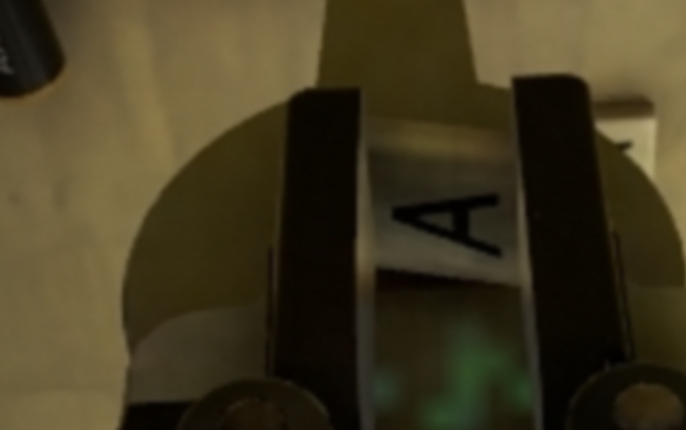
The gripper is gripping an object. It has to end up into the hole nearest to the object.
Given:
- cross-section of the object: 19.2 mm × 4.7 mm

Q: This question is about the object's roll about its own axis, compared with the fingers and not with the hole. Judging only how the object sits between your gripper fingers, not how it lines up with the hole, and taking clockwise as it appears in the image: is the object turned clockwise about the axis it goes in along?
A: Yes
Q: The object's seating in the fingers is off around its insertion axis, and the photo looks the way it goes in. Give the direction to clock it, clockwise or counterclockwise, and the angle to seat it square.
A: counterclockwise, 13°
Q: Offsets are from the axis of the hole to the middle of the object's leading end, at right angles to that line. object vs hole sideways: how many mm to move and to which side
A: 5 mm, left
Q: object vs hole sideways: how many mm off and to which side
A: 5 mm, right
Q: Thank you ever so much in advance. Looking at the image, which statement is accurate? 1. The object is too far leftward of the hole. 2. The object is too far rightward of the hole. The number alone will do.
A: 2
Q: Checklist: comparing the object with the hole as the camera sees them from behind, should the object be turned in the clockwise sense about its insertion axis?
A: No
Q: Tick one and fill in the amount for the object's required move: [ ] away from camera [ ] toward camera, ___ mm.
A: Away from camera, 3 mm
